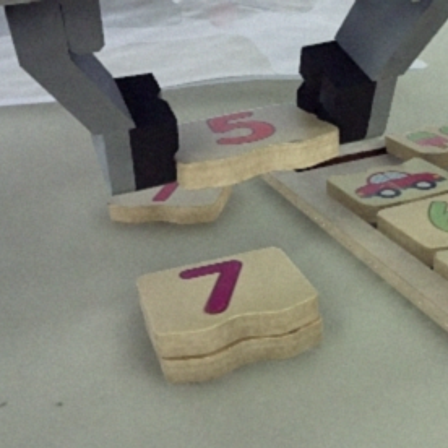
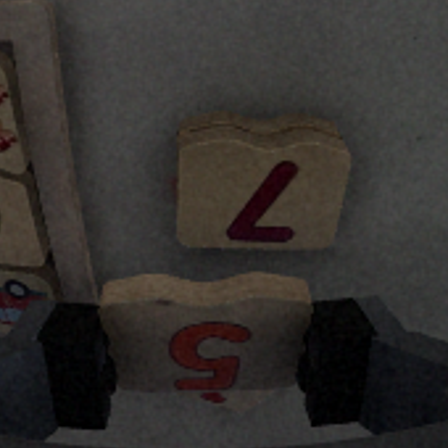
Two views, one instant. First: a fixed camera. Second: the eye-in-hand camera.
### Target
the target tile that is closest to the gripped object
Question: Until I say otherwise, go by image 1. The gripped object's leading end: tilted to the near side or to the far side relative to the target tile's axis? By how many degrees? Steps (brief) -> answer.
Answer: If it were straight, the gripped object would be seen about 71° from end-on
It's seen about 70° from end-on
Its tail end leans 71 - 70 = 1° to the near side, so its leading end points to the far side
So: Far side, 1°

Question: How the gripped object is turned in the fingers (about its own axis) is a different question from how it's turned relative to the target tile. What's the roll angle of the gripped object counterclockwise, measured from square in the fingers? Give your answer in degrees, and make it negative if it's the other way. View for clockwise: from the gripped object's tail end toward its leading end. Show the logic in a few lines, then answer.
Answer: Across its leading end, its midline runs from (169, 173) to (317, 140)
Square in the fingers, that would run from (169, 172) to (318, 140)
So it's rolled about 0°
So: 0

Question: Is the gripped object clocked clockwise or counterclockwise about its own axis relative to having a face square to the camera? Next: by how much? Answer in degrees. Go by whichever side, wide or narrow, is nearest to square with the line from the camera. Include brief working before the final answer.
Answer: Across its leading end, its midline runs from (169, 173) to (317, 140)
Square to the camera, that would run from (166, 164) to (325, 148)
So it's rolled about 19° counterclockwise
So: Counterclockwise, 19°

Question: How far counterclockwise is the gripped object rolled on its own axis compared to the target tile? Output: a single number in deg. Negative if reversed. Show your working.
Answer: Across its leading end, its midline runs from (169, 173) to (317, 140)
Matched to the target tile, that would run from (168, 171) to (319, 141)
So it's rolled about 3° counterclockwise
So: 3

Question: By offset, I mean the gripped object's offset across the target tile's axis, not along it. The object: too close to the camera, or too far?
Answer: Too far
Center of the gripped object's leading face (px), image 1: (246, 156)
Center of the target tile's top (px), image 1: (224, 287)
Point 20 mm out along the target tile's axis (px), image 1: (215, 203)
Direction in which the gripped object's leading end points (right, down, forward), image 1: [0.08, 0.87, 0.49]
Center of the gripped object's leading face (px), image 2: (205, 326)
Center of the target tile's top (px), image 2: (262, 199)
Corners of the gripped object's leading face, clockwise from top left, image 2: (99, 271), (309, 268), (293, 365), (119, 368)
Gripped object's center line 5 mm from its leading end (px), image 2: (206, 347)
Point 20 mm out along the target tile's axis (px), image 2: (271, 264)
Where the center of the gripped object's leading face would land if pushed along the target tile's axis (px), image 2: (206, 242)
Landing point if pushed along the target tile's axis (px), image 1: (254, 253)

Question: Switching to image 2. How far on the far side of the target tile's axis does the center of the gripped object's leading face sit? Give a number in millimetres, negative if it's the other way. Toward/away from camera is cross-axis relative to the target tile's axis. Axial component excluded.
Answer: 11.0
